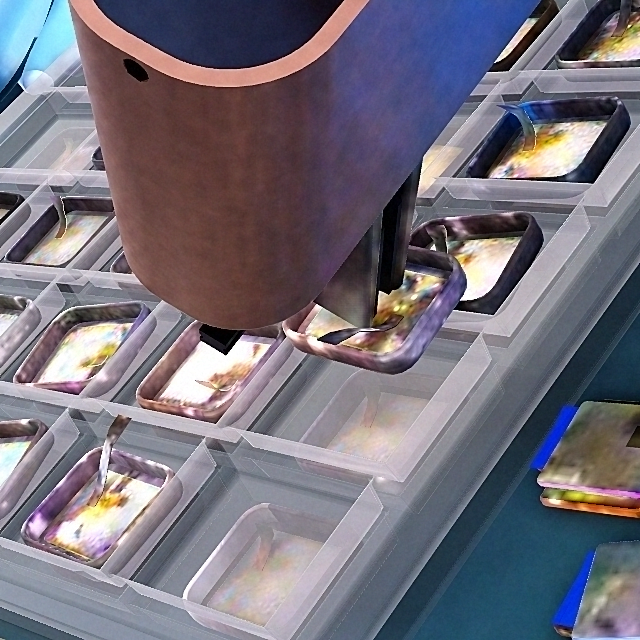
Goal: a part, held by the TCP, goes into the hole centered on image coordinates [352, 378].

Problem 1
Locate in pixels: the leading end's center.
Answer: (380, 314)
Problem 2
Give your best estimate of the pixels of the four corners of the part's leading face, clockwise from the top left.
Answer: (357, 252), (478, 278), (406, 382), (285, 349)
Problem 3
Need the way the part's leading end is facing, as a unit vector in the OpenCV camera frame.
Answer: [0.41, 0.65, 0.64]
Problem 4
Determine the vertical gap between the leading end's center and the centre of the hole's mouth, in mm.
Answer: 6.4 mm
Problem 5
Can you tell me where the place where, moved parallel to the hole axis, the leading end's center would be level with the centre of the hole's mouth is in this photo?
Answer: (391, 330)
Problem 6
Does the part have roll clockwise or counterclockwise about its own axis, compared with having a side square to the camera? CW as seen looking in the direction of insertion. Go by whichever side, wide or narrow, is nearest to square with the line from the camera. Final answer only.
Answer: counterclockwise
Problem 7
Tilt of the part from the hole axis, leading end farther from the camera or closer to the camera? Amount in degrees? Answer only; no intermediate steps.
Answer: farther, 9°
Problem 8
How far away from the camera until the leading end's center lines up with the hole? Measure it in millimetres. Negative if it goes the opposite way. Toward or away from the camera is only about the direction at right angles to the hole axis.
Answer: -9.7
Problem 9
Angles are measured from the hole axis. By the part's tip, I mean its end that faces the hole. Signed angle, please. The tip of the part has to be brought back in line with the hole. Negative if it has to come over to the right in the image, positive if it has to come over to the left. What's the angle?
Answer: -2°
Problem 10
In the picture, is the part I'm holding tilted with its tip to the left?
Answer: Yes
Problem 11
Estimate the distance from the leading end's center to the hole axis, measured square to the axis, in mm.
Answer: 19.5 mm
